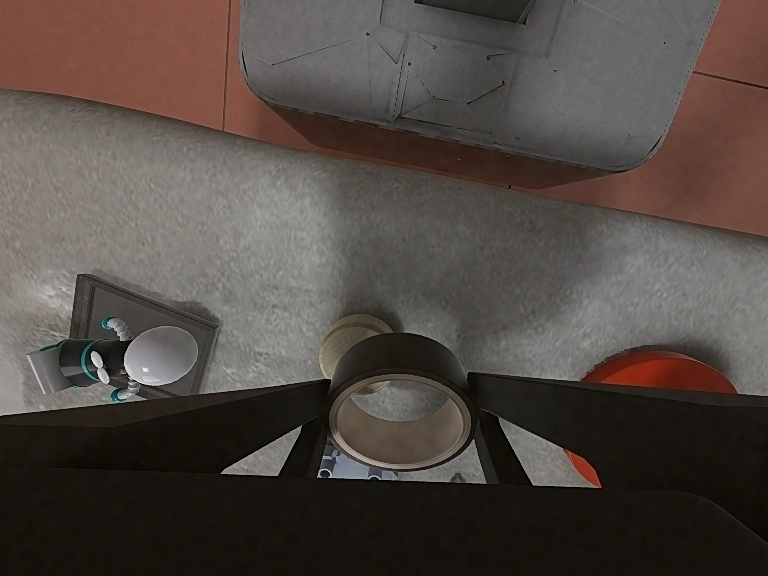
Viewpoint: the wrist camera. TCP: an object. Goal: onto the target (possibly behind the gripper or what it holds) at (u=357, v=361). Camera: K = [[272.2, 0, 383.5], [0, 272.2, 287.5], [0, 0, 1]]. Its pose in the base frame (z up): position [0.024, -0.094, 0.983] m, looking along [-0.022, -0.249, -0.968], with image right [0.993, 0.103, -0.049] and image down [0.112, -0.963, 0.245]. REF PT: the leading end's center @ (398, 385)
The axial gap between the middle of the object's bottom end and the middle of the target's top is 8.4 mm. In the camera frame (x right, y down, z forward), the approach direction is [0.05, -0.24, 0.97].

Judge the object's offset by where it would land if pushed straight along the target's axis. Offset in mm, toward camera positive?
-2.7 mm

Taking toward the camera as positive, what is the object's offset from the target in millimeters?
-2.7 mm

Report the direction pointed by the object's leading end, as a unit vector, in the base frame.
[-0.02, 0.22, -0.98]

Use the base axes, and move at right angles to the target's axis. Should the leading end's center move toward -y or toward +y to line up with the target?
+y

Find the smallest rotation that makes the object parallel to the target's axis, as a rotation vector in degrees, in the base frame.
[-13, -1, 0]

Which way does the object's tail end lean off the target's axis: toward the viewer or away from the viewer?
Away

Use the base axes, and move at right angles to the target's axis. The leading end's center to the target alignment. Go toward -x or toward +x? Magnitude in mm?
16.8 mm -x

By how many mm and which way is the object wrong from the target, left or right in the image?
16.8 mm right

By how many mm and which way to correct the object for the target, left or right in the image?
16.8 mm left
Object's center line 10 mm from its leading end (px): (398, 408)
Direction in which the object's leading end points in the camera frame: [0.05, -0.45, 0.89]
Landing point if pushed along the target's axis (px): (398, 373)
